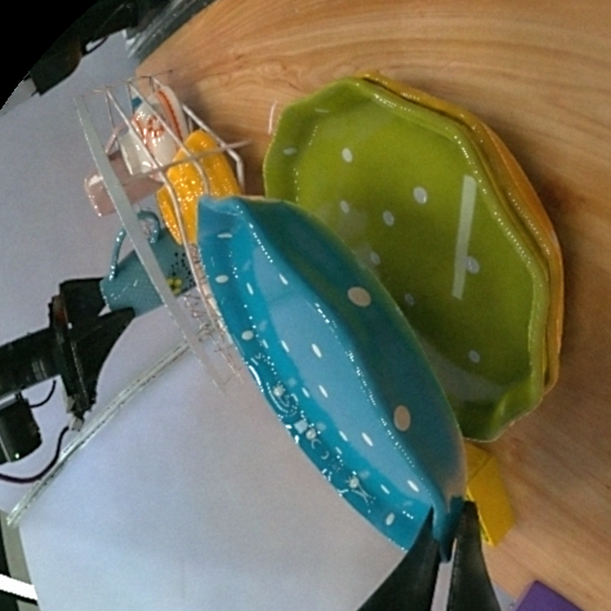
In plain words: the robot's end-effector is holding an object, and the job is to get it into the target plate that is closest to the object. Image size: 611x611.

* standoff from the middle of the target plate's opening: 33 mm
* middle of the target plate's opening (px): (364, 287)

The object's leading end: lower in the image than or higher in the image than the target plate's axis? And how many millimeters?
lower, 25 mm
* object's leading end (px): (334, 371)
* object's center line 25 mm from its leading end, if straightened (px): (294, 402)
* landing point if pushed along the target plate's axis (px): (383, 334)
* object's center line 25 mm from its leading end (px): (292, 399)

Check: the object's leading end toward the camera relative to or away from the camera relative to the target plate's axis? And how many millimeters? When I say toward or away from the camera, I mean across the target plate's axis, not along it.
away, 12 mm

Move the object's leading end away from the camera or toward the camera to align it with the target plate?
toward

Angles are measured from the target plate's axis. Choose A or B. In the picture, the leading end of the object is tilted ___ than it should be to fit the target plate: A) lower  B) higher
A

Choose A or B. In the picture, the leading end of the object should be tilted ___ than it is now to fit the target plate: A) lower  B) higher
B
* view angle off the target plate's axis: 63°
